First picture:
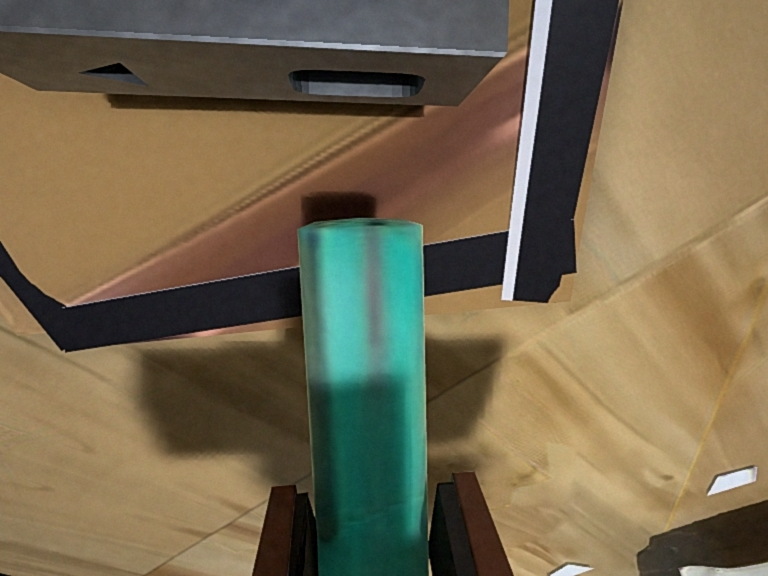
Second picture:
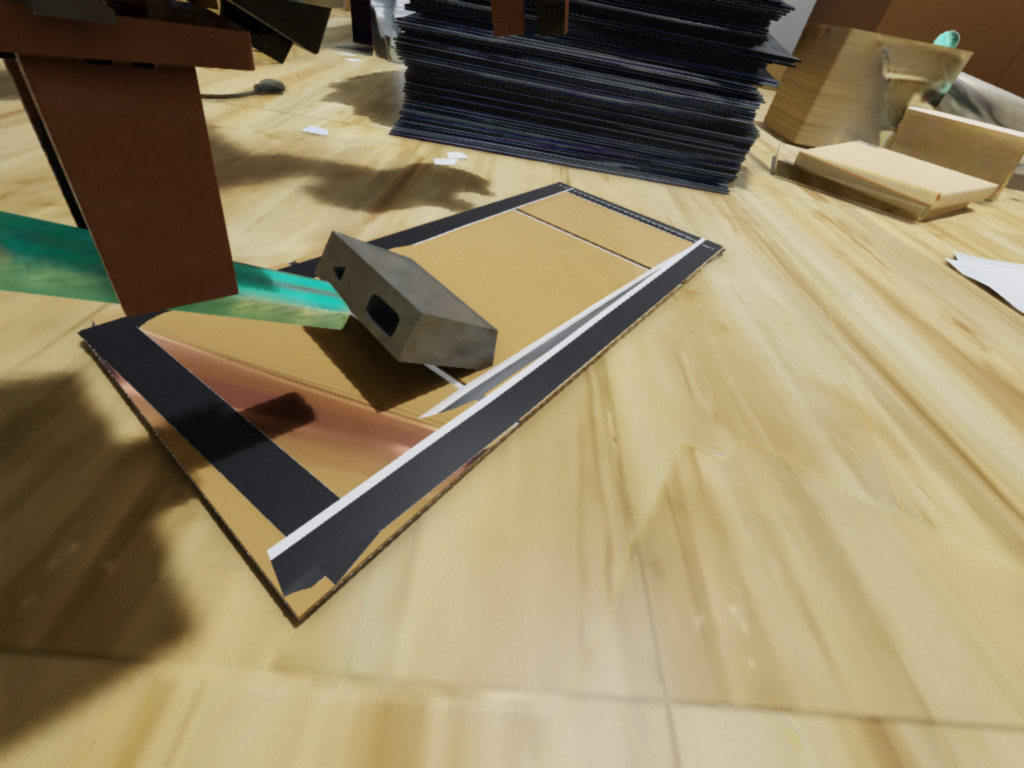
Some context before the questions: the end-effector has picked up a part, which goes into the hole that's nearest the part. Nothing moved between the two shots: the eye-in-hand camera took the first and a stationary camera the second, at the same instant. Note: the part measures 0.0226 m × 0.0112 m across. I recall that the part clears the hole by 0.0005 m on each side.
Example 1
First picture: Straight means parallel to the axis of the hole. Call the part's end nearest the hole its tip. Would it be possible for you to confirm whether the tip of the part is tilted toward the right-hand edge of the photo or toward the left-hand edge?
It is tilted toward the left-hand edge.
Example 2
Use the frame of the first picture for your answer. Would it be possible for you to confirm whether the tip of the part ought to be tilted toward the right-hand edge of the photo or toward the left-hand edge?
It ought to be tilted toward the right-hand edge.
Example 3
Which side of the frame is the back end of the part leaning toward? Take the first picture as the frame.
Right
